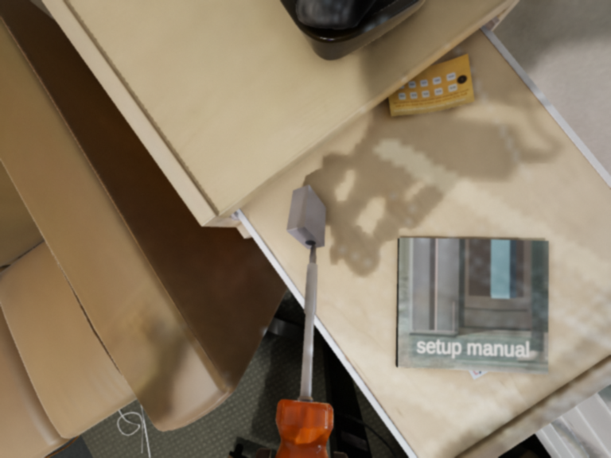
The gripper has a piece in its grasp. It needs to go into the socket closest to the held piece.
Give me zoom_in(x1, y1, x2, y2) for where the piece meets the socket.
zoom_in(270, 210, 370, 310)
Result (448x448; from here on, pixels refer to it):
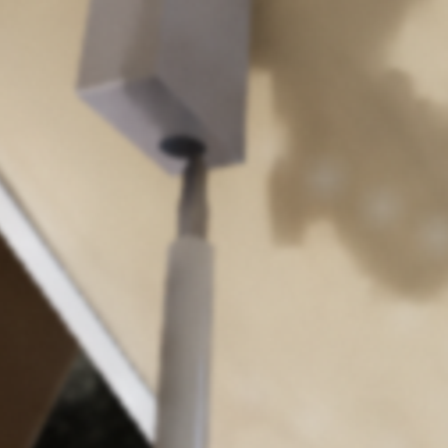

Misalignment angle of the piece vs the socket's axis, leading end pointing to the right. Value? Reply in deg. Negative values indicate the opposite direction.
-1

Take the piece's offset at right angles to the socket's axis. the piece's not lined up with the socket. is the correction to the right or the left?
to the left

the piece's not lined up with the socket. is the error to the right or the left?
to the right

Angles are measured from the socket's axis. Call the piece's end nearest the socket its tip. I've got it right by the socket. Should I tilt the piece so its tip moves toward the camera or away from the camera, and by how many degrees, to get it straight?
Tip toward the camera, 9°

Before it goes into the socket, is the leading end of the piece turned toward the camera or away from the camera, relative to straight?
away
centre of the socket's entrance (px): (182, 147)
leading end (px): (196, 155)
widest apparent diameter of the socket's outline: 48 px
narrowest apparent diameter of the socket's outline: 23 px
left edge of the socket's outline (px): (158, 145)
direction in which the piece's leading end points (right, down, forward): [0.07, -0.74, 0.66]
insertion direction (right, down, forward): [0.08, -0.84, 0.53]
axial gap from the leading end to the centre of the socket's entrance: 1.5 mm
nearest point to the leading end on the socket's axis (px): (181, 154)
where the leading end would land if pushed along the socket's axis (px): (196, 149)
